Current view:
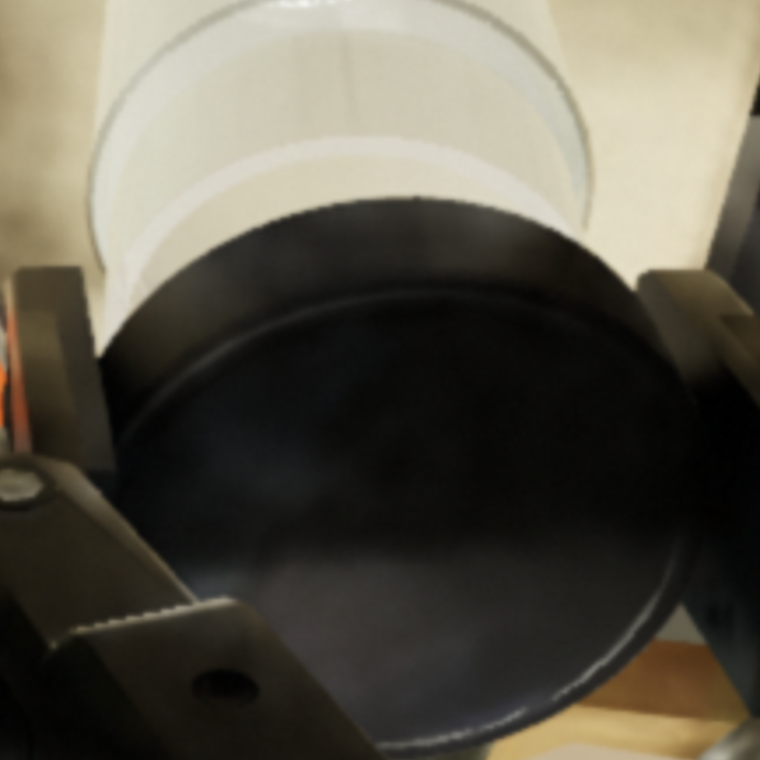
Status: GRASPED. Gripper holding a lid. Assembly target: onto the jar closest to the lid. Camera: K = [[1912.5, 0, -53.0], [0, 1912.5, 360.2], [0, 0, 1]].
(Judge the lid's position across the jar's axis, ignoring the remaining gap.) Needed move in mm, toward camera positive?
9 mm
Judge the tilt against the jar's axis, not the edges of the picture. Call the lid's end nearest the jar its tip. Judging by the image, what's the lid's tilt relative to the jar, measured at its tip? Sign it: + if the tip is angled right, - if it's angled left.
-6.2°
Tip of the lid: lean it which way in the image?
Right
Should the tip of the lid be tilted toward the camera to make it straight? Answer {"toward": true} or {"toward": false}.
{"toward": true}
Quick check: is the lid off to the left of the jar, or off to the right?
It's off to the right.
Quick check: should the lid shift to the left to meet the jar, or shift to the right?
It should shift to the left.
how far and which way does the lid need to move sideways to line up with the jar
1 mm left
